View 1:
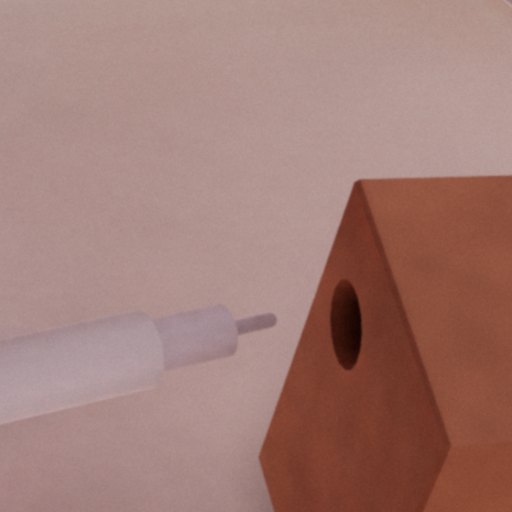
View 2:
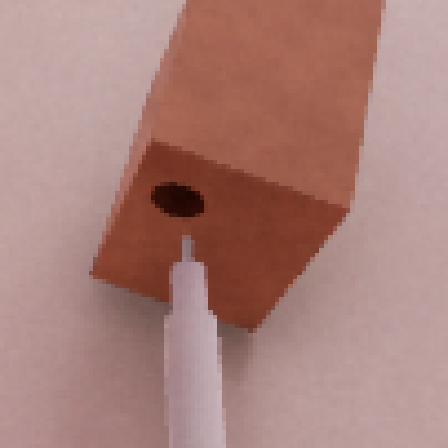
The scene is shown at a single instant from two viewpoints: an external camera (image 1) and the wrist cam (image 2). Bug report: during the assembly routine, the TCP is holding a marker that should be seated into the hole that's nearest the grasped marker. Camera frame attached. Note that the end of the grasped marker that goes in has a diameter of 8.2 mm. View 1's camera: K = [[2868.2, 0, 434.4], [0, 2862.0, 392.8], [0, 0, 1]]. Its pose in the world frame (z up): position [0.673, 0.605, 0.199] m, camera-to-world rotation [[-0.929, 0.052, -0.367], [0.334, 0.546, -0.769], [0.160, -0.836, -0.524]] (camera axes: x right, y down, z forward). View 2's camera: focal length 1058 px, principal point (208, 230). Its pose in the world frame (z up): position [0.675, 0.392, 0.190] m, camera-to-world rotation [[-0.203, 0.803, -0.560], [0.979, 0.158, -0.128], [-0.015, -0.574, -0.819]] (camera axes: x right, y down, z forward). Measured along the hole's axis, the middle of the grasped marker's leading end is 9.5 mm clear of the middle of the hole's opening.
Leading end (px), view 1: (275, 318)
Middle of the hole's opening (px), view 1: (345, 324)
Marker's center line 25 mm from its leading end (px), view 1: (62, 367)
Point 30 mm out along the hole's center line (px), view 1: (72, 337)
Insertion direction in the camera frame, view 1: [0.93, -0.05, 0.37]
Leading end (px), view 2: (186, 237)
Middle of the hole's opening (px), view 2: (178, 201)
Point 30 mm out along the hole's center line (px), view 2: (136, 351)
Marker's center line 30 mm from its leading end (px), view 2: (194, 404)
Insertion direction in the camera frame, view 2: [0.20, -0.80, 0.56]
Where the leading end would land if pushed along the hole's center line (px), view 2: (198, 191)
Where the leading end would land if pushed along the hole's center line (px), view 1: (361, 314)
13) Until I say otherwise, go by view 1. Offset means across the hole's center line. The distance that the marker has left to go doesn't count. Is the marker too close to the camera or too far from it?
Too close
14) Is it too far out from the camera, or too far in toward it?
Too far in toward the camera, 4.9 mm.
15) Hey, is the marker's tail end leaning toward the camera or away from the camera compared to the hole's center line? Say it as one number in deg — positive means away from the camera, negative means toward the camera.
-11.8
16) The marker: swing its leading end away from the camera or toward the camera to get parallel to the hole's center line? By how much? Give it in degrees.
Toward, 11.8°
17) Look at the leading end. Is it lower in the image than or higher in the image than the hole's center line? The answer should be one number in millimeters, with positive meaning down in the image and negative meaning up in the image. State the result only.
-1.0
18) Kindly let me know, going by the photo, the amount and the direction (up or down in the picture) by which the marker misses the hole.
Up, 1.0 mm
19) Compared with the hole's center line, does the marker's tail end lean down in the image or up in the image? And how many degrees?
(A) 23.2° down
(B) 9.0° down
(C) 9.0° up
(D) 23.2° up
B
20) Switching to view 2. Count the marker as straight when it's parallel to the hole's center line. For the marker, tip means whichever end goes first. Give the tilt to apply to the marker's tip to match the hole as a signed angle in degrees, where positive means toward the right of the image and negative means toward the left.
+14.8°
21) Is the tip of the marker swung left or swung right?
It's swung left.
